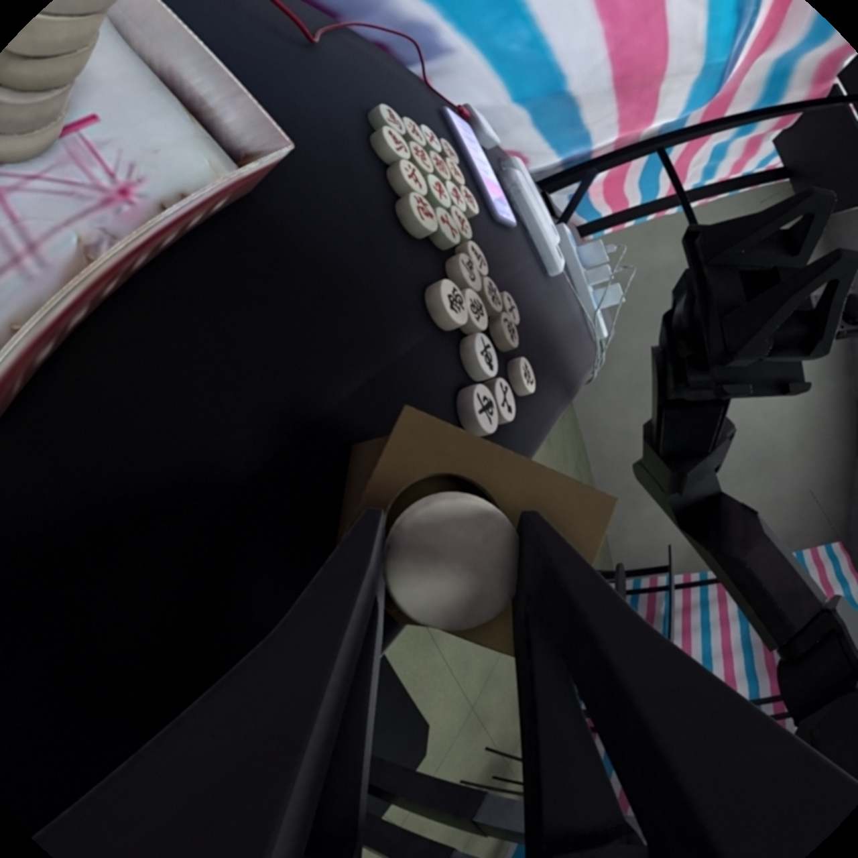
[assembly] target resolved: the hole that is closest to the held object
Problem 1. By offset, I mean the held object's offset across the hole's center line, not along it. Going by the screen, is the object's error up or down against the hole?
The error is down on the screen.

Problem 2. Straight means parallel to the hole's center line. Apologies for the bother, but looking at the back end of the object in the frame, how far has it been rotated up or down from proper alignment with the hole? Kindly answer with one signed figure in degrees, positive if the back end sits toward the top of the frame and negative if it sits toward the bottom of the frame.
-8°

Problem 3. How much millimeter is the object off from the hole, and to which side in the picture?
1 mm to the right

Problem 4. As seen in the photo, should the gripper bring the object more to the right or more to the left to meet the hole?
It should bring it more to the left.
